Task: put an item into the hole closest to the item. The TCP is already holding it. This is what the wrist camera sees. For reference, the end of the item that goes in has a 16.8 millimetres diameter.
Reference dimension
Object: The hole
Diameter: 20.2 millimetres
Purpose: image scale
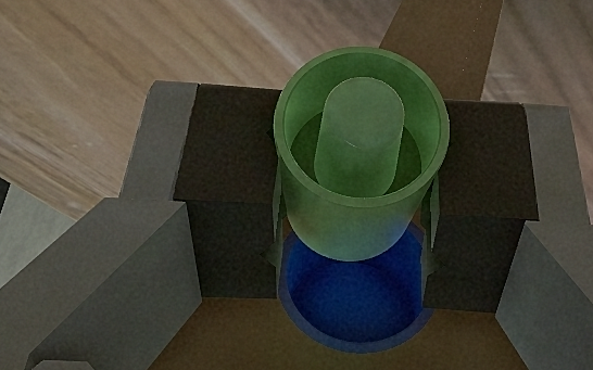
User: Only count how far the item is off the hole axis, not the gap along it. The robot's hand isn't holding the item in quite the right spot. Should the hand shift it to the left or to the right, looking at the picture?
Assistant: It should shift it to the right.
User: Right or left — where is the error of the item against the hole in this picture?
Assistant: Left
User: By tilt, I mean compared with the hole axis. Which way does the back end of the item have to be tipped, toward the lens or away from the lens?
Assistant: Away from the lens
